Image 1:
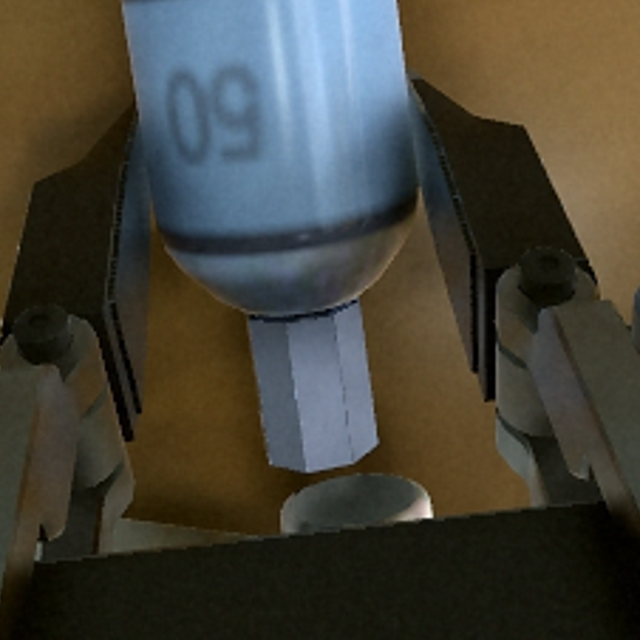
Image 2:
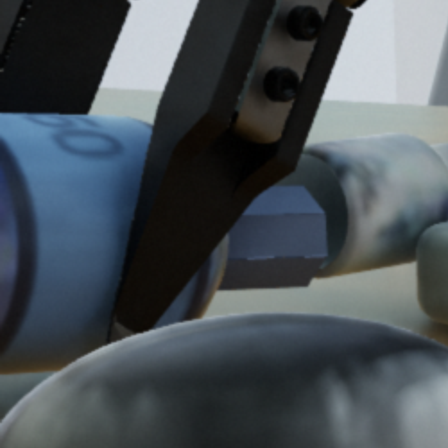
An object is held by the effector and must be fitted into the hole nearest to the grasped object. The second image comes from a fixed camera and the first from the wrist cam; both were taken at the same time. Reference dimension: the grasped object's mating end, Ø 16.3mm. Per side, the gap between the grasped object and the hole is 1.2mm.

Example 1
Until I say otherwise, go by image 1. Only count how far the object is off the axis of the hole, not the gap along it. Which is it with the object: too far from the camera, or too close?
Too far from the camera, 3 mm.
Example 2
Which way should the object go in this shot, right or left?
It should go right.
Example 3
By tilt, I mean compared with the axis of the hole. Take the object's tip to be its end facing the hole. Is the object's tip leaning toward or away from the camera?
It's leaning away from the camera.
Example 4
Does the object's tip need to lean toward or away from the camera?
It needs to lean toward the camera.
